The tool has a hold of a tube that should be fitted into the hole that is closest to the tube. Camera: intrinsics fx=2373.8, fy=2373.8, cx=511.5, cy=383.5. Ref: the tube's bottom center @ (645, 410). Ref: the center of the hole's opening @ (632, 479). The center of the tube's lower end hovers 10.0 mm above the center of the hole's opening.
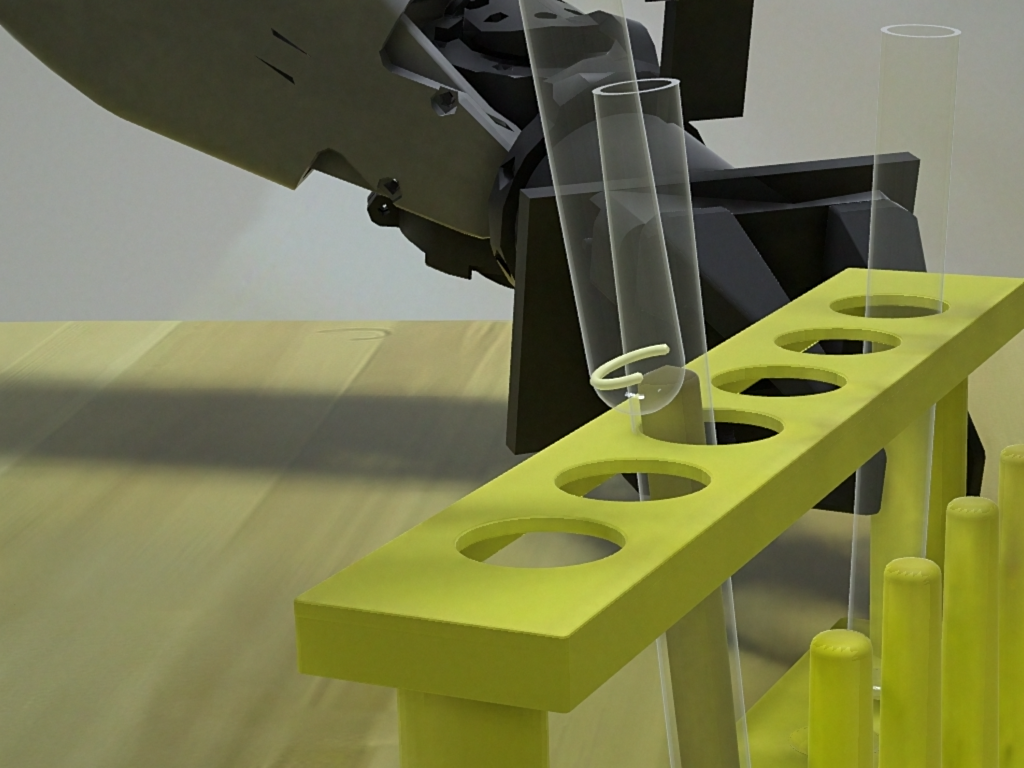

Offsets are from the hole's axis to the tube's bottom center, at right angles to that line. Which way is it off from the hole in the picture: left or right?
Right

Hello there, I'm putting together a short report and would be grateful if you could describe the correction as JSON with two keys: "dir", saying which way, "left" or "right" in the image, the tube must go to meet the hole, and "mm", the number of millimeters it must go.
{"dir": "left", "mm": 1.9}
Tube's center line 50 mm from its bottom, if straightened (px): (643, 68)
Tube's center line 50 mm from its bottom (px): (585, 83)
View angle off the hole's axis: 74°
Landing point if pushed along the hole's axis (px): (645, 475)

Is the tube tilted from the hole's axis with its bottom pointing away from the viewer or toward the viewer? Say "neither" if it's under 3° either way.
Away

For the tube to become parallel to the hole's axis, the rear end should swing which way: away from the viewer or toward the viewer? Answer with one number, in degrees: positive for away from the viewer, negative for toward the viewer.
8

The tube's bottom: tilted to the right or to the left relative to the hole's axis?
Right

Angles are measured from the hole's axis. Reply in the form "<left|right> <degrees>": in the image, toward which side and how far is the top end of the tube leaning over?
left 9
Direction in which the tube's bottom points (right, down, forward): [0.19, 0.91, 0.36]
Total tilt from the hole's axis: 12°
